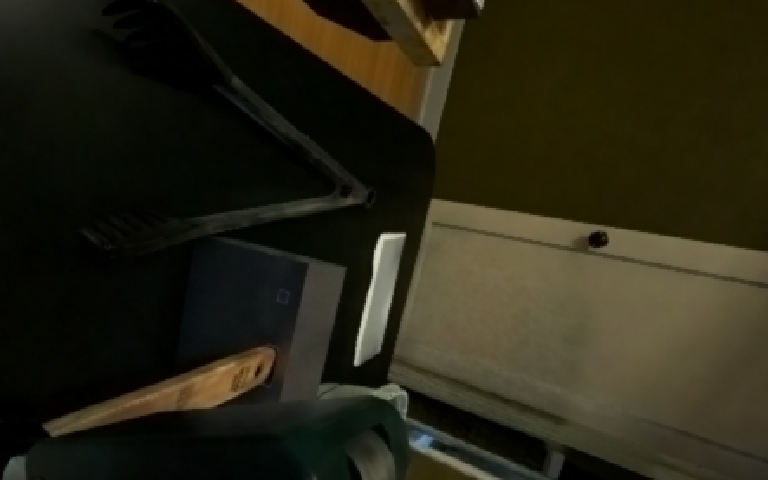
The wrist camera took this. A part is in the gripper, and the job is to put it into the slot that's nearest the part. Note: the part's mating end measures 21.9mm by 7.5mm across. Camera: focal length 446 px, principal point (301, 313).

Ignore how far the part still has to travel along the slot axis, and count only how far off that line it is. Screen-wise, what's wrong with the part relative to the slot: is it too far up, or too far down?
It's too far up on the screen.
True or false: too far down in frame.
False
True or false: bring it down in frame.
True
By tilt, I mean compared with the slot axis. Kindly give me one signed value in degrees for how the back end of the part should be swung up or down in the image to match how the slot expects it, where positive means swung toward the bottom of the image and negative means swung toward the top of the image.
-5°
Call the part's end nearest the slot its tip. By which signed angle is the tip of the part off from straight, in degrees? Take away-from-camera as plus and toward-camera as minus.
+11°
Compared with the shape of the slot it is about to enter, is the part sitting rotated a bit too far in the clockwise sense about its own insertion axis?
Yes
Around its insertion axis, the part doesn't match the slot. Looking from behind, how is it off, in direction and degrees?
Clockwise by 6°
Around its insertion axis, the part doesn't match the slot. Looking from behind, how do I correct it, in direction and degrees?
Counter-clockwise by 6°
